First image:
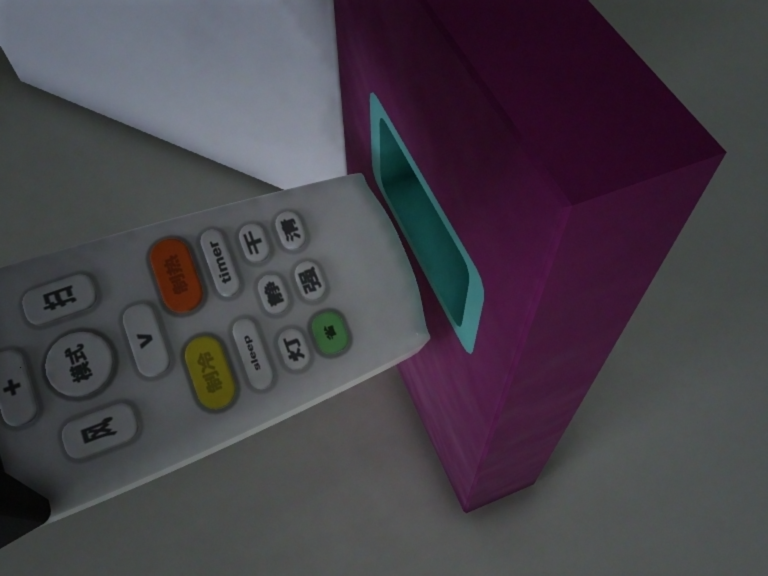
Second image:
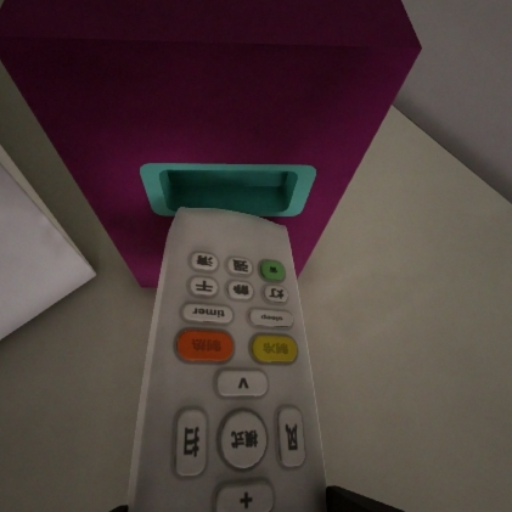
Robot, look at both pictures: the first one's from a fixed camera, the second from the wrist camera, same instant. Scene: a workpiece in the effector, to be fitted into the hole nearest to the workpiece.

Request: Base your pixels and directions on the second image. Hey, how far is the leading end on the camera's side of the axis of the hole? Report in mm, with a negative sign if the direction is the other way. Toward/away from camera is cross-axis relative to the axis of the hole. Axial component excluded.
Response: -12.2
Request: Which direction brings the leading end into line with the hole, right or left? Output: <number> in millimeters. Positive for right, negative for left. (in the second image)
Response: 0.5
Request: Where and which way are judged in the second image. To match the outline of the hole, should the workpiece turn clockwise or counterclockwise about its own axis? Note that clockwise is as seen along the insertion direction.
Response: counterclockwise
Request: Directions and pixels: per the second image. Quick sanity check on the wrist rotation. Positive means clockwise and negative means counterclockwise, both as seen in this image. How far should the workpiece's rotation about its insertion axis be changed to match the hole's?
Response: -19.1°
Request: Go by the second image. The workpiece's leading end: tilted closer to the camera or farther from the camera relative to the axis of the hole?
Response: closer
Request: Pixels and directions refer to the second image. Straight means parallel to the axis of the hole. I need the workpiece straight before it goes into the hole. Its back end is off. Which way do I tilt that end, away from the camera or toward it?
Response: Toward the camera.
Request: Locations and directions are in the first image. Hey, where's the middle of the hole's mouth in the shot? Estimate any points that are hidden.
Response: [419, 221]
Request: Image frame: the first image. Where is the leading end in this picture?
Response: [401, 260]
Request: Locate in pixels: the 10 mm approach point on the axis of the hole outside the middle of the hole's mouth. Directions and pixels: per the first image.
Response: [373, 236]
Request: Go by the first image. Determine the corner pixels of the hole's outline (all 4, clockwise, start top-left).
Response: [379, 111], [471, 271], [460, 332], [380, 183]
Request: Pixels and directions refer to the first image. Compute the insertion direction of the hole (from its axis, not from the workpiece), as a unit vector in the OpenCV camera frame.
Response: [0.93, -0.33, 0.20]
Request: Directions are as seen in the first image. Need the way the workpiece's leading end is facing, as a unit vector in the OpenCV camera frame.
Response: [0.92, -0.34, 0.17]
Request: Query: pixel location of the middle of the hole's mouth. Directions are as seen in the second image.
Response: [228, 193]
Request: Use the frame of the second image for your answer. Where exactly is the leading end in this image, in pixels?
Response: [227, 222]
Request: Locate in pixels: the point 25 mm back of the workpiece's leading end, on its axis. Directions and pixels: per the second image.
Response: [227, 290]
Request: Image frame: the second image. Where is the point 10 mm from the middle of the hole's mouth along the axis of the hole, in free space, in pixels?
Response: [228, 219]
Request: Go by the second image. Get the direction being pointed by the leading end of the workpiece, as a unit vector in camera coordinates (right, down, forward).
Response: [-0.02, -0.90, 0.43]
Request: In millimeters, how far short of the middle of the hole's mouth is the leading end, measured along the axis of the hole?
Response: 3.7 mm
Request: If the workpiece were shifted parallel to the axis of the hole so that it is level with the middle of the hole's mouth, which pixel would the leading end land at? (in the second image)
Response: [227, 213]
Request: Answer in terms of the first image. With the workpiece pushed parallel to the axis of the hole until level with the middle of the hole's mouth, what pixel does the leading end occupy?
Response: [417, 255]
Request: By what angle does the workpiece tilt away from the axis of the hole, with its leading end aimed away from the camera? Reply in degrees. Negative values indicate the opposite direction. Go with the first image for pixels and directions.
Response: -1.4
